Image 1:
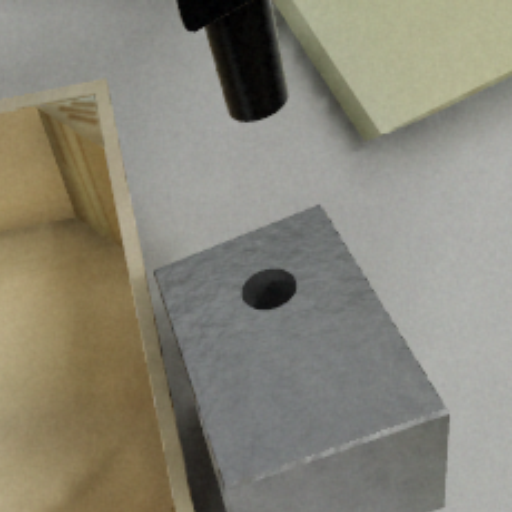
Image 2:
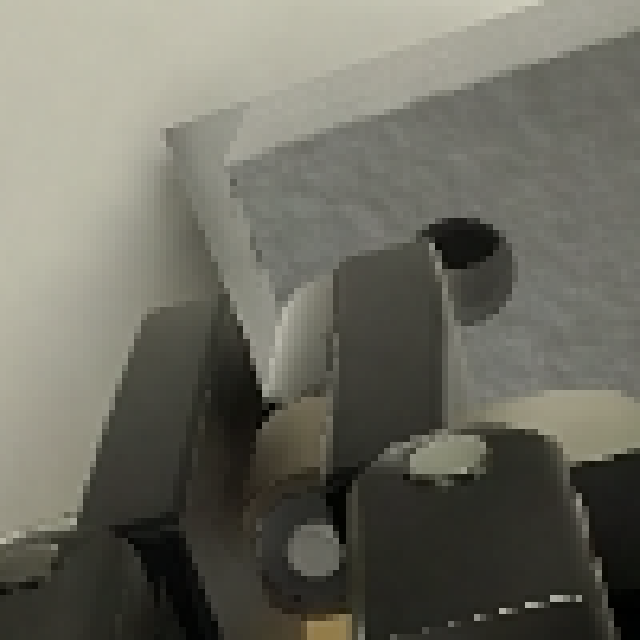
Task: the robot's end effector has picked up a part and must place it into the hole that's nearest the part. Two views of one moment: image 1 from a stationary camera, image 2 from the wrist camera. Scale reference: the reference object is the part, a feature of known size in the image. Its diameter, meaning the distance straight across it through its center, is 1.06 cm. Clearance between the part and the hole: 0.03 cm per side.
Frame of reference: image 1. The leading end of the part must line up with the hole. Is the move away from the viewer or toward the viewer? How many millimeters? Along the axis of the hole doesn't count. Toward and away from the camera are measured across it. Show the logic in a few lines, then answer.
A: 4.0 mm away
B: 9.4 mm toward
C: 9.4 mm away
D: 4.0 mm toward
Image 1: leading end at x=258, y=103, hole at x=268, y=288
Image 2: leading end at x=342, y=333, hole at x=459, y=272
Let g be the gap along the axis, d the offset away from image 1's camera, and s the offset to the right in image 1
s ≈ 5.5 mm
In image 1 it looks 31.1 mm out along the axis: 0.69 g + 0.72 d - 0.02 s = 31.1
In image 2 it looks -9.9 mm across the axis (right is positive): -1.0 d - 0.09 s = -9.9
Solving: g = 35.4 mm, d = 9.4 mm
Answer: B
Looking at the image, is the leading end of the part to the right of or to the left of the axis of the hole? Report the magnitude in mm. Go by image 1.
5.5 mm right
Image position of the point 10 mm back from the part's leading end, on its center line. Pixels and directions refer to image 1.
x=245, y=48
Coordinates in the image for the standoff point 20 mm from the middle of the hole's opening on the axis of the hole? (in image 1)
x=250, y=214
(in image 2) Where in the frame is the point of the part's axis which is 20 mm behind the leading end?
x=332, y=417
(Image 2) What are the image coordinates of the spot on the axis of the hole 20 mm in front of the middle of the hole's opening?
x=462, y=328
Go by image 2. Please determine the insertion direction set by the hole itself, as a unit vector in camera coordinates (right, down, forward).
[0.02, -0.33, 0.94]
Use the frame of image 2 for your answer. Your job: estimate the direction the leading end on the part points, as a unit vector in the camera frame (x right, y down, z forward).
[0.02, -0.36, 0.93]
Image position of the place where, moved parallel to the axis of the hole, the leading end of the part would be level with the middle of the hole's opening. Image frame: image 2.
x=356, y=233
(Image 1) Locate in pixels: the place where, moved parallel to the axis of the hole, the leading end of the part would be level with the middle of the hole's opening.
x=288, y=250
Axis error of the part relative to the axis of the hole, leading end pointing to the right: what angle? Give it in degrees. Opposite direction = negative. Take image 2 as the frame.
0
